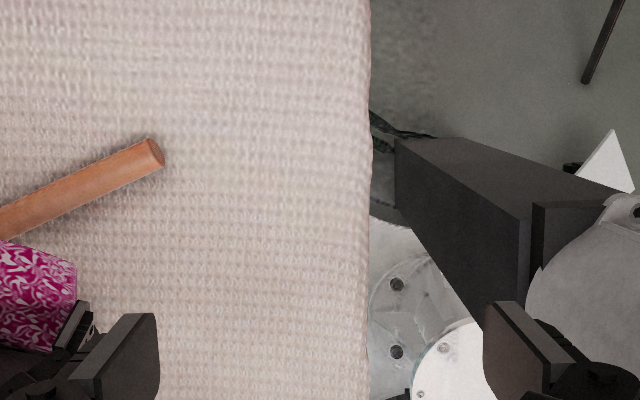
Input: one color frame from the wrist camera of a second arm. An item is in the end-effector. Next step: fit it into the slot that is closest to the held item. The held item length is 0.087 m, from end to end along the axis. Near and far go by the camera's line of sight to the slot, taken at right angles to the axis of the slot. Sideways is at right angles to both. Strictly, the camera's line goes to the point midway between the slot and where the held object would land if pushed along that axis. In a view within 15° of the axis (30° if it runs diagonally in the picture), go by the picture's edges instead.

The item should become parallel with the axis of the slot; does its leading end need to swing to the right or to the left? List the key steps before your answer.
Leading end at (33, 351)
50 mm back along its center line: (32, 295)
If it were straight, that would be at (44, 283)
The difference has a component of 10.3 px to the left
At about 1.72 px/mm, that's 10.3 / 1.72 = 6.0 mm
Its back end leans asin(6.0 / 50) = 7° that way, so its leading end points to the right
So: Left

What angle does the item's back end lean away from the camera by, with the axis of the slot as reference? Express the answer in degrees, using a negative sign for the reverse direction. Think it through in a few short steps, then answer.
If it were straight, the item would be seen about 60° from end-on
It's seen about 44° from end-on
Its back end leans 60 - 44 = 16° nearer to the camera, so its leading end points further from the camera
So: -16

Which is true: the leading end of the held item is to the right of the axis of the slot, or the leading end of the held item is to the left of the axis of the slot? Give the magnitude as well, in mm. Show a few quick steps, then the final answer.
Leading end at (33, 351), slot at (33, 353)
Gap along the axis ≈ 2.0 mm
Pushed straight in, it lands at (33, 353)
Its miss has a component of 0.2 px to the right
Scale that way ≈ 1.64 px/mm
Offset = 0.2 / 1.64 = 0.1 mm
So: 0.1 mm right
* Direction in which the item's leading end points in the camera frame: [-0.23, 0.84, 0.49]
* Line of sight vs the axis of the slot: 60°
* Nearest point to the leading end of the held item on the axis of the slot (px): (33, 350)
